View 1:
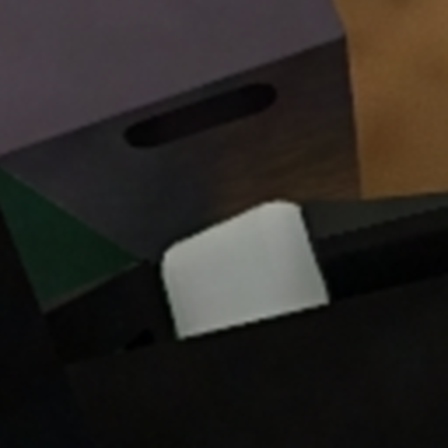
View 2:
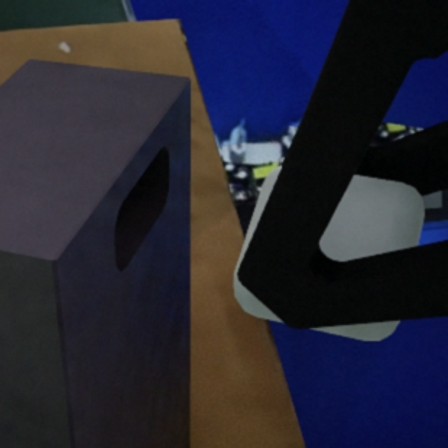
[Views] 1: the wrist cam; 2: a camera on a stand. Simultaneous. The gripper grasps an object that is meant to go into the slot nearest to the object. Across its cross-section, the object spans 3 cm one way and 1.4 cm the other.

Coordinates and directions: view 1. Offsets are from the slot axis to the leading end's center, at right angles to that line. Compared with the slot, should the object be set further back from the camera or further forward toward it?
Further forward

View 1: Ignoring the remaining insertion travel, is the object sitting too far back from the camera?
Yes.

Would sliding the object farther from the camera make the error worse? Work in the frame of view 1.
Yes
